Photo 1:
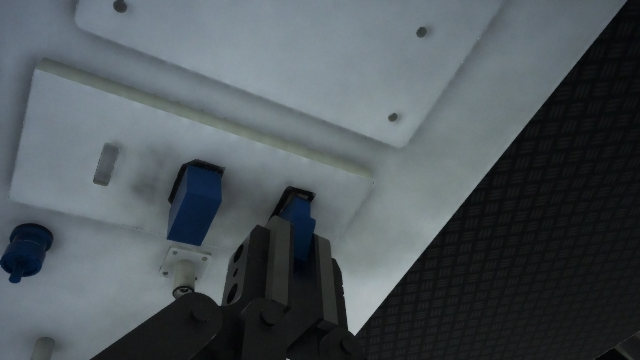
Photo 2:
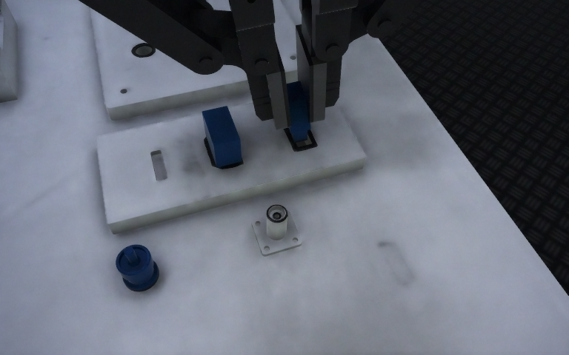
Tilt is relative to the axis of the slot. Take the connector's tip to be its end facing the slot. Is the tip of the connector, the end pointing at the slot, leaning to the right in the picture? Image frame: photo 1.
Yes

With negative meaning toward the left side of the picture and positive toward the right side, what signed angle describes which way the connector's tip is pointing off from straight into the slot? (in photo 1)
+10°

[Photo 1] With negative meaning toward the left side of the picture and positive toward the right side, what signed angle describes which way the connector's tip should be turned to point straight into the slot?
-10°

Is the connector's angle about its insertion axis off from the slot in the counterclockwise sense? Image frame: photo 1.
No.

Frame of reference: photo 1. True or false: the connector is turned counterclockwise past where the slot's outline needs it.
False

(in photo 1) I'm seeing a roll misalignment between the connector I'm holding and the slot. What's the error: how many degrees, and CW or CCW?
6° CW

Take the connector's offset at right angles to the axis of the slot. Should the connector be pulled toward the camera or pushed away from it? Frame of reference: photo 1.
pushed
